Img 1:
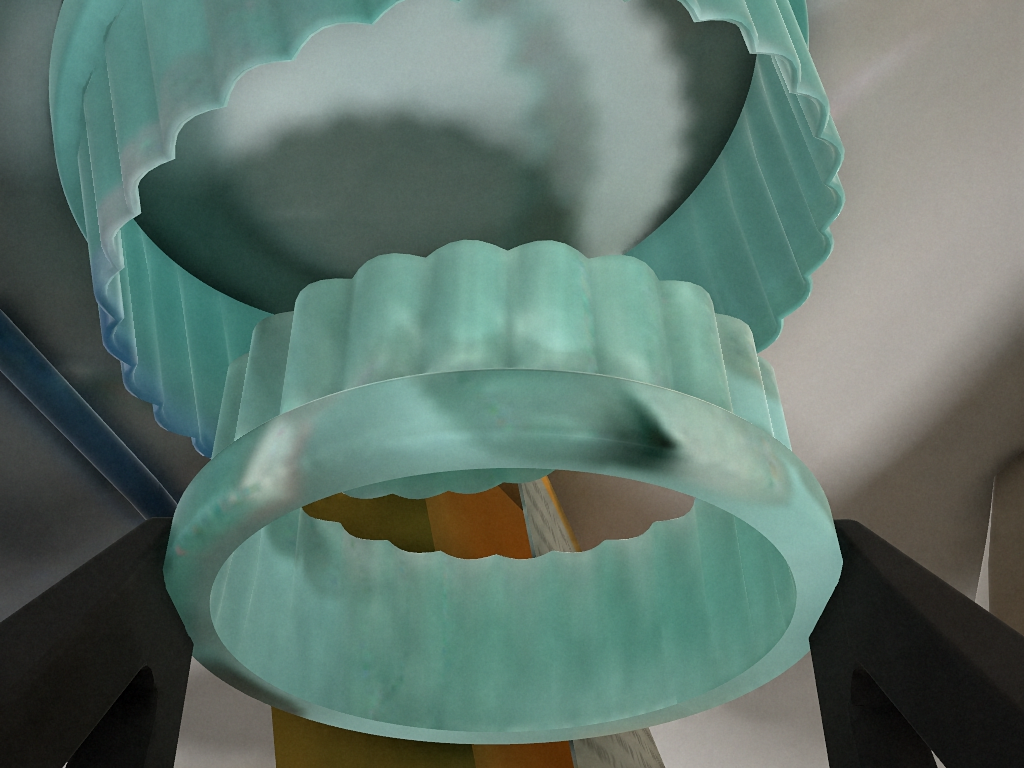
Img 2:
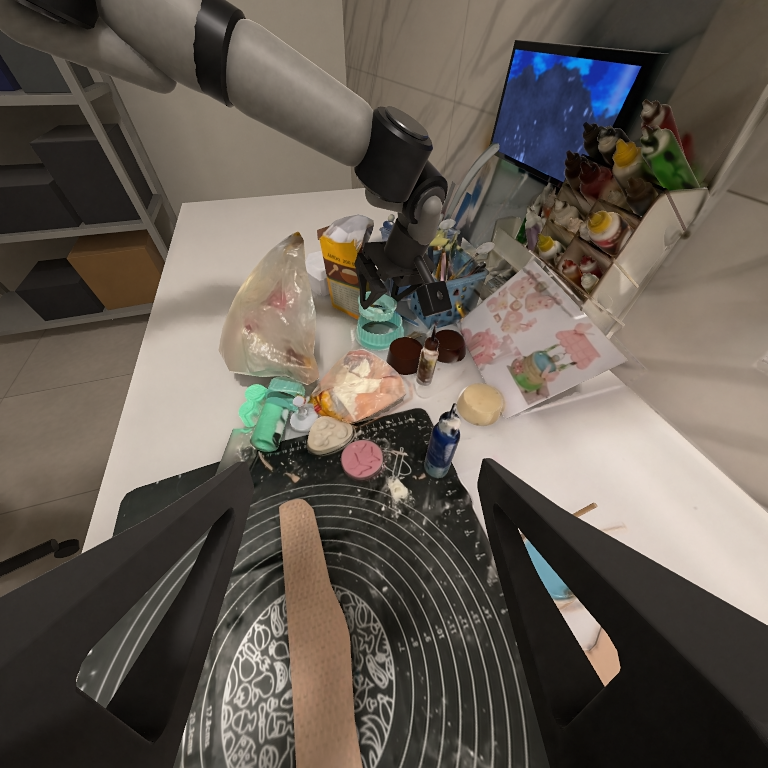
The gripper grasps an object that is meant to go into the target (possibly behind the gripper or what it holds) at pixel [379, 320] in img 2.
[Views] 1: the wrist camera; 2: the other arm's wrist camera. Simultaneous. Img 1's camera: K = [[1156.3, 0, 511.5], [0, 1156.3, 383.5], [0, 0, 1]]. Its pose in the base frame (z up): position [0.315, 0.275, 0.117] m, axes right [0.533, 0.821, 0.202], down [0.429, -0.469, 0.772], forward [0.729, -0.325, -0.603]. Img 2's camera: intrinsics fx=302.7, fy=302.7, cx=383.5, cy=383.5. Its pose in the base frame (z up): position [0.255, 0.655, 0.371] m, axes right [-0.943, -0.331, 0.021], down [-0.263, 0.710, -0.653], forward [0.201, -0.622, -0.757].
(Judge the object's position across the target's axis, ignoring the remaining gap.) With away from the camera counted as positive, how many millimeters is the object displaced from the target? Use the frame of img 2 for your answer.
10.0 mm
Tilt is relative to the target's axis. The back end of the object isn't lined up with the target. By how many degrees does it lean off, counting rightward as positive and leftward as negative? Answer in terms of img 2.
+7.8°
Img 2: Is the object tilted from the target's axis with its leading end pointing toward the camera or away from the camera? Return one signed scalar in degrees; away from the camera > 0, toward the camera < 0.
-7.2
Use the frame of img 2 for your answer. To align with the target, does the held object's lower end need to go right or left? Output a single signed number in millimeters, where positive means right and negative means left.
7.2
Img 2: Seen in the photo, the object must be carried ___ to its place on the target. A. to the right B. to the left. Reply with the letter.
A
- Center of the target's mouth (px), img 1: (486, 297)
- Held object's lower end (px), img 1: (500, 429)
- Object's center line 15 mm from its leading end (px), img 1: (502, 546)
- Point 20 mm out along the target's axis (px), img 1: (524, 442)
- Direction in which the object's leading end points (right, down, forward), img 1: [-0.02, -0.80, 0.60]
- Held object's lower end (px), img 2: (375, 312)
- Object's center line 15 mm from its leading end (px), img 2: (377, 305)
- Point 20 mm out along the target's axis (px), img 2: (380, 311)
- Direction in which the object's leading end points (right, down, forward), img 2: [-0.16, 0.74, 0.66]
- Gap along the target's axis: 9.3 mm
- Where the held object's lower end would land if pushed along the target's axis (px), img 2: (375, 316)
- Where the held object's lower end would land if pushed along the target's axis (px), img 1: (485, 367)
